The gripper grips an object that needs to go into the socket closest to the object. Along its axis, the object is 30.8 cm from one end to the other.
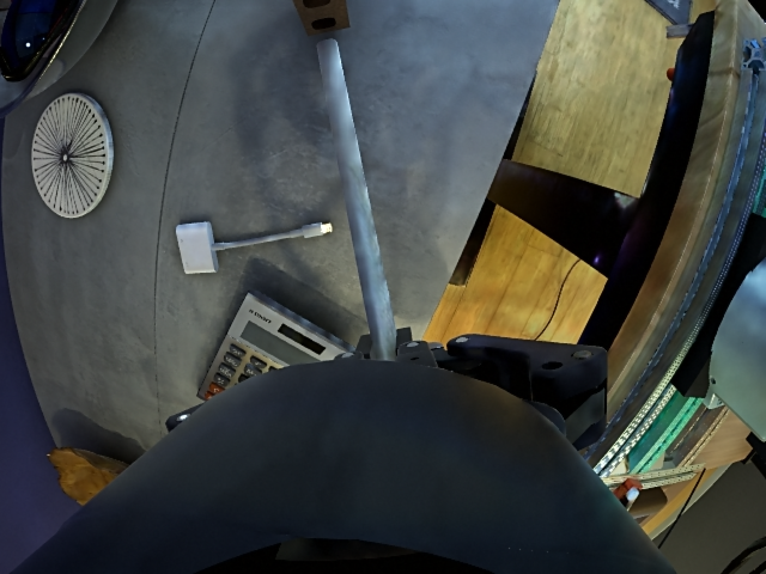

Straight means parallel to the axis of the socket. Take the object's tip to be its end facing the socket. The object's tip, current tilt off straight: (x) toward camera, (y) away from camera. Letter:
y
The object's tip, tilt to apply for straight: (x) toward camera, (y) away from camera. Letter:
x
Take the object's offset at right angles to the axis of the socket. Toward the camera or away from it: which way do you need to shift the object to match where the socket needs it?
Toward
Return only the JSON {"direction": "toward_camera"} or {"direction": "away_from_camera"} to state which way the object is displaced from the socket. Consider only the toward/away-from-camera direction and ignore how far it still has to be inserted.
{"direction": "away_from_camera"}
